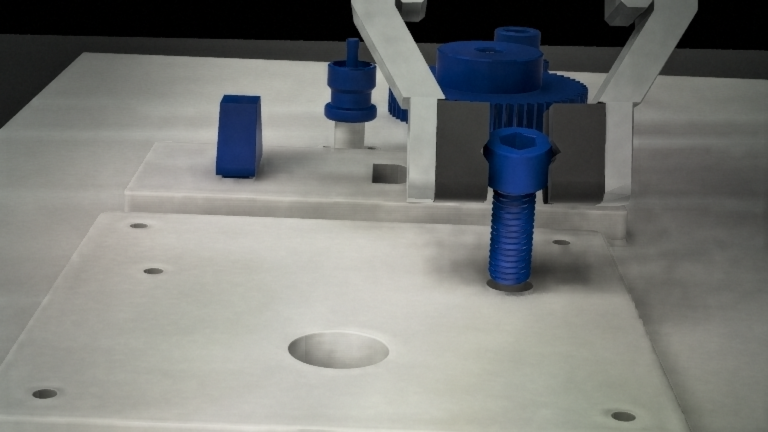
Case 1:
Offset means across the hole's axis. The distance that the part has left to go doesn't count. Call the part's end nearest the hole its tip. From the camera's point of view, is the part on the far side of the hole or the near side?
The near side
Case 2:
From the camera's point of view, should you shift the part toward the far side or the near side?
The far side
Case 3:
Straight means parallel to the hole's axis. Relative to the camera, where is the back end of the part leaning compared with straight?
Toward the camera
